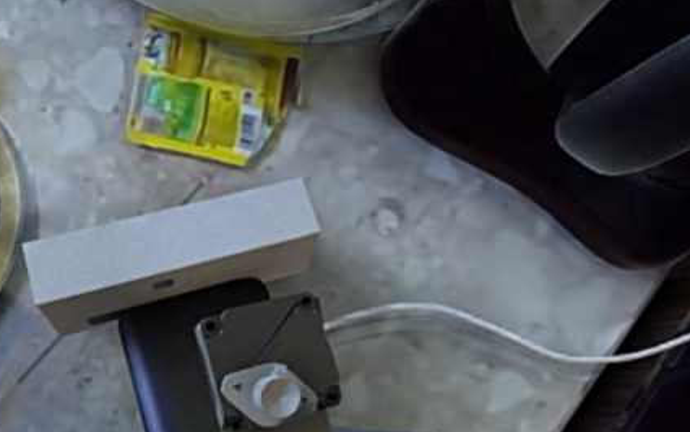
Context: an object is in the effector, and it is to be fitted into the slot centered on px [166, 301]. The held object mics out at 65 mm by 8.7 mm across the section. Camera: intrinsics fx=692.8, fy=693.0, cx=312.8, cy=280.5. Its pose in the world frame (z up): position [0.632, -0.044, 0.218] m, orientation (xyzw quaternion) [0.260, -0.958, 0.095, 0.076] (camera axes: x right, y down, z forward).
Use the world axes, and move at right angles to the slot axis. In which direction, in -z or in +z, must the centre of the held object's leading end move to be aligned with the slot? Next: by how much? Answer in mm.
Unclear from this view: probably between 10 mm -z and 0 mm. I'd look again from closer, or from another side.
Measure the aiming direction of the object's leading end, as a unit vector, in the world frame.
[0.71, -0.67, -0.22]
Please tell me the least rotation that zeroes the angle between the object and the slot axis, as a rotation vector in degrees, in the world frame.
[-1, -1, 0]
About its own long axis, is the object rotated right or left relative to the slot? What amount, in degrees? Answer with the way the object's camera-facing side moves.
right, 1 degree
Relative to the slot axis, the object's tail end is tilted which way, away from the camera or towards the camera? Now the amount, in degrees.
towards, 1 degree
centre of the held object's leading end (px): (190, 293)
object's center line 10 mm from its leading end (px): (196, 314)
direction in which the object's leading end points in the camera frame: [-0.32, -0.90, 0.30]
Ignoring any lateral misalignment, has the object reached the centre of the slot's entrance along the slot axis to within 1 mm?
yes
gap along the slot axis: 0 mm
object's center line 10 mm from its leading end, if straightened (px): (196, 314)
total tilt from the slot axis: 1 degree
